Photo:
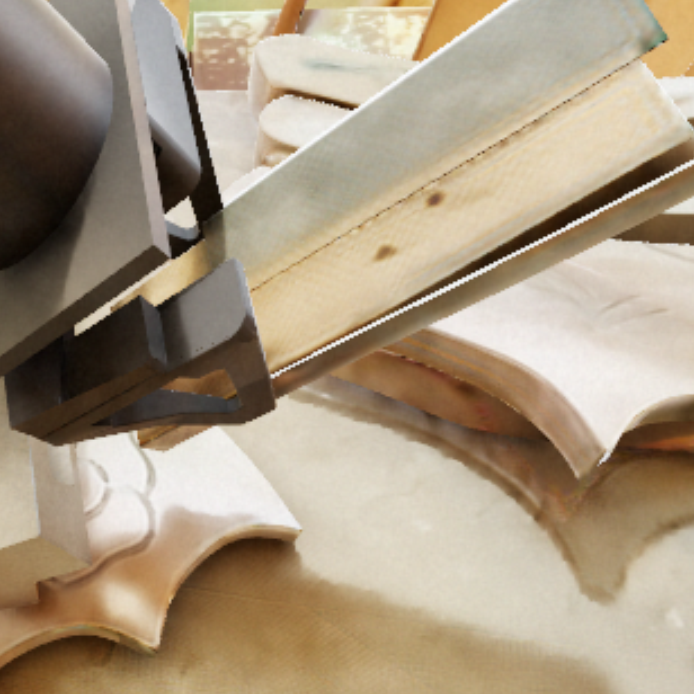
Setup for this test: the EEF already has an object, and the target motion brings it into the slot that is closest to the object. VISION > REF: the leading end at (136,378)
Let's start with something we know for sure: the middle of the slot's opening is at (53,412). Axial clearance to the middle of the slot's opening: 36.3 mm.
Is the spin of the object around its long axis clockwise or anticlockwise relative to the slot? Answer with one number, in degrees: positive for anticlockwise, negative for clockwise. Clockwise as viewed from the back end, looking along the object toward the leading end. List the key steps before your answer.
Across its leading end, its midline runs from (121,311) to (151,451)
Matched to the slot, that would run from (122,312) to (150,451)
So it's rolled about 1° anticlockwise
Answer: 1
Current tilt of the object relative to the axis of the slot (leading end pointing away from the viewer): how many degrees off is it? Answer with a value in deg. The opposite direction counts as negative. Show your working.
If it were straight, the object would be seen about 77° from end-on
It's seen about 65° from end-on
Its back end leans 77 - 65 = 12° toward the viewer, so its leading end points away from the viewer
Answer: 12
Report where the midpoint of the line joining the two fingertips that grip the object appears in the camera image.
(236,329)
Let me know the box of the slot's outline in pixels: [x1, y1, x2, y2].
[34, 343, 73, 485]
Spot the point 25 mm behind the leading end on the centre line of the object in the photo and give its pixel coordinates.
(190,344)
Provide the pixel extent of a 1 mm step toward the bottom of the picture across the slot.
2.5
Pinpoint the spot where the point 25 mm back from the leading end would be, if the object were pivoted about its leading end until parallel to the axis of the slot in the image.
(198,353)
